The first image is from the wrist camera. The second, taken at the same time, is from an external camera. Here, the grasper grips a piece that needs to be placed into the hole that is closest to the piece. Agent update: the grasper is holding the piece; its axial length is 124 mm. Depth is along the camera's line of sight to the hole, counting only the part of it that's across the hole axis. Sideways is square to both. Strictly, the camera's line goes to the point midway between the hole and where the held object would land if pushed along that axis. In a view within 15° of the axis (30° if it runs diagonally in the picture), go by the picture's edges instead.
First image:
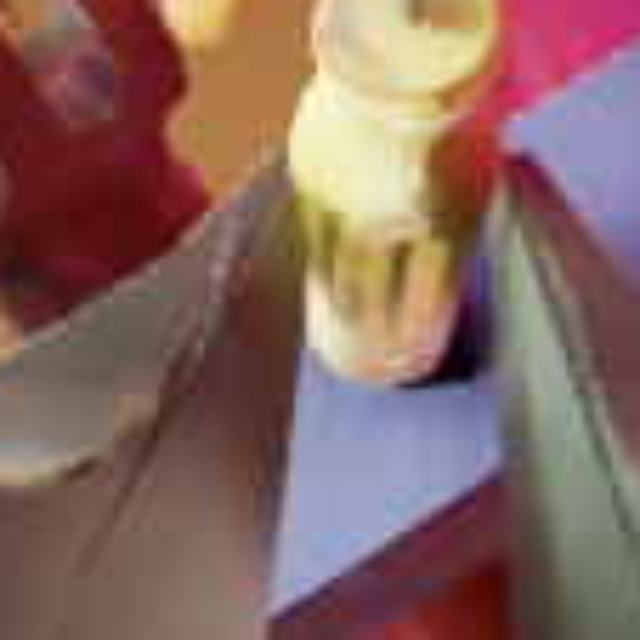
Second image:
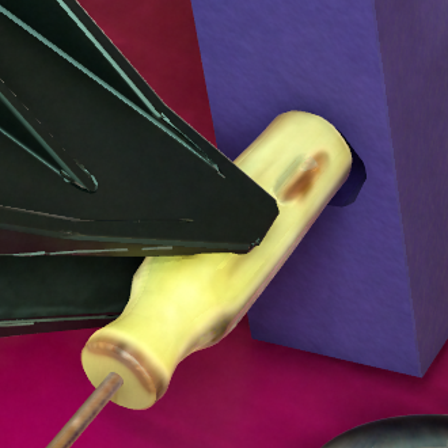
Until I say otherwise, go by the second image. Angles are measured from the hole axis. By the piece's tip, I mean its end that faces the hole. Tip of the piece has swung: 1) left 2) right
2

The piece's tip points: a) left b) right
b

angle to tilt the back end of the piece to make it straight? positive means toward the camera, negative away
+5°

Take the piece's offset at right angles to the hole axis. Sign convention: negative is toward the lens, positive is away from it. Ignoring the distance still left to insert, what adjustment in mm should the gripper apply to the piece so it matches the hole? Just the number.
5

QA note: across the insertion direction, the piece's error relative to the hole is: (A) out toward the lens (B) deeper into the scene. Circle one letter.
A

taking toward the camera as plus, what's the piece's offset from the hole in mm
+5 mm
